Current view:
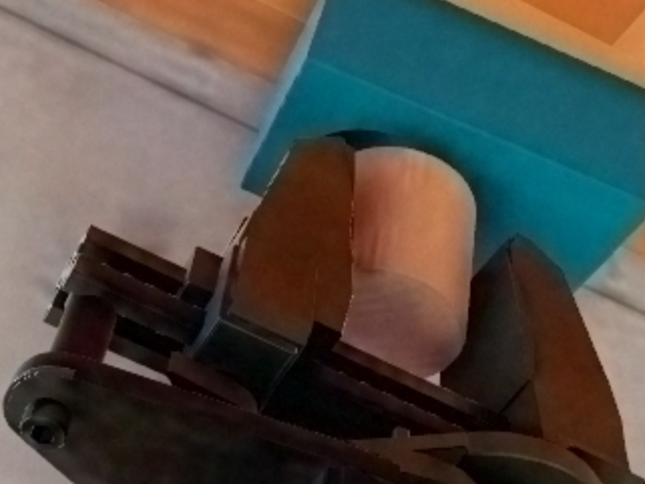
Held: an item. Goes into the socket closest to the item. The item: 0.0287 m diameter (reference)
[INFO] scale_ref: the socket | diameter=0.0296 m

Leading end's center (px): (396, 204)
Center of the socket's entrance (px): (373, 184)
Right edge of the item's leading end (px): (474, 220)
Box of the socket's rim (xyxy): [297, 129, 450, 234]
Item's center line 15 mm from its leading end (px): (386, 266)
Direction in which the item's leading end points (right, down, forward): [0.14, -0.62, 0.77]
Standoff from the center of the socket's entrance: 0.87 cm
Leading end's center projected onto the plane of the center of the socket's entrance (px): (404, 169)
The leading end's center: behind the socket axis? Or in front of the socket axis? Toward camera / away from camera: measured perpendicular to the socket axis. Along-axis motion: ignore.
In front
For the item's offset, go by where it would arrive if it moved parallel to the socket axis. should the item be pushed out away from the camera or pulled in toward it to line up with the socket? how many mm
pushed out away from the camera, 6.4 mm
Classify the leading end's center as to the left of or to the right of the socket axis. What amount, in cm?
0.49 cm right
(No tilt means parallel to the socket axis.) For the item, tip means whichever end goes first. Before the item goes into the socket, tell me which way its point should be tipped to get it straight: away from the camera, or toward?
Toward
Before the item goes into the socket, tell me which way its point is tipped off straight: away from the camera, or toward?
Away
